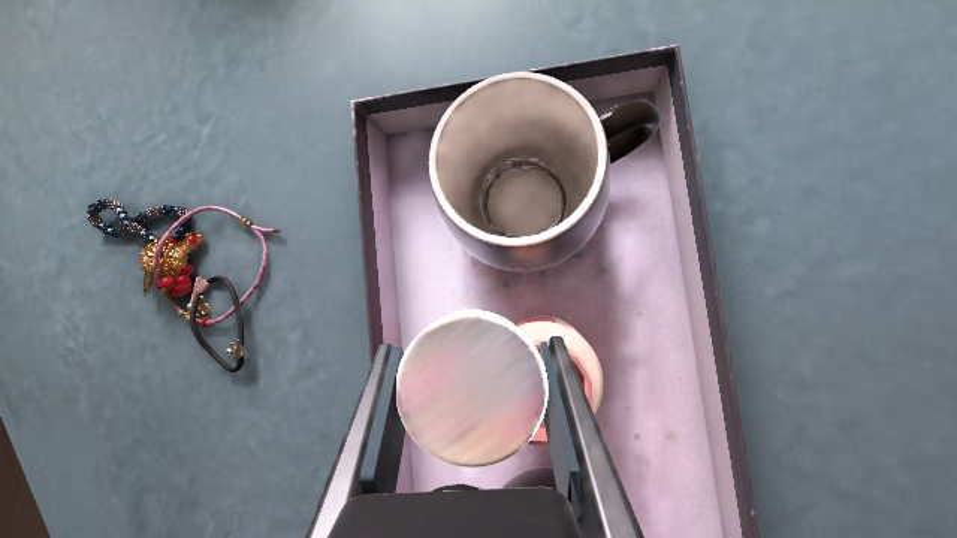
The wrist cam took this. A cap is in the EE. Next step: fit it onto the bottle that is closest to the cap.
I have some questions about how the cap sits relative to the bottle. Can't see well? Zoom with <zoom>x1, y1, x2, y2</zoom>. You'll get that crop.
<zoom>410, 138, 810, 538</zoom>
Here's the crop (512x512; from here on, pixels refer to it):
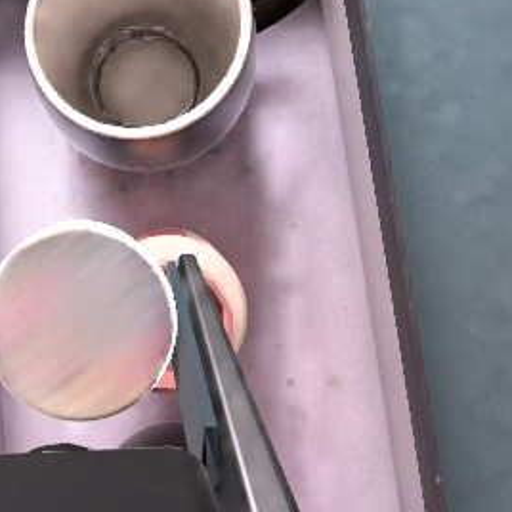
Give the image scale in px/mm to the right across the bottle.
3.7
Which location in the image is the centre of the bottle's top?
(168, 328)
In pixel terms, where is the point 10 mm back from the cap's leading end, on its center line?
(79, 313)
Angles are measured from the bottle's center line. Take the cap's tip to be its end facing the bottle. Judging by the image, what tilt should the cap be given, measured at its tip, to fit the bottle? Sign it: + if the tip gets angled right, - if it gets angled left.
9°
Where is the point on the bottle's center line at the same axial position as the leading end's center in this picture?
(167, 348)
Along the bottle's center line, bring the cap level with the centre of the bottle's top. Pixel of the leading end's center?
(93, 291)
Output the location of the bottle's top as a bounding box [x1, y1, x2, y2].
[106, 264, 233, 393]
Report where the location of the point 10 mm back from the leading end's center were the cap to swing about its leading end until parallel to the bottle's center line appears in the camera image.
(72, 312)
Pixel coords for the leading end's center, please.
(80, 304)
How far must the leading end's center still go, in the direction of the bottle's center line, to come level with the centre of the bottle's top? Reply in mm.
Hard to tell from nearly end-on: about 12 to 28 mm. A look from the side would help.
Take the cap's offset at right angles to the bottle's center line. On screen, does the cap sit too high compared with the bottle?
Yes
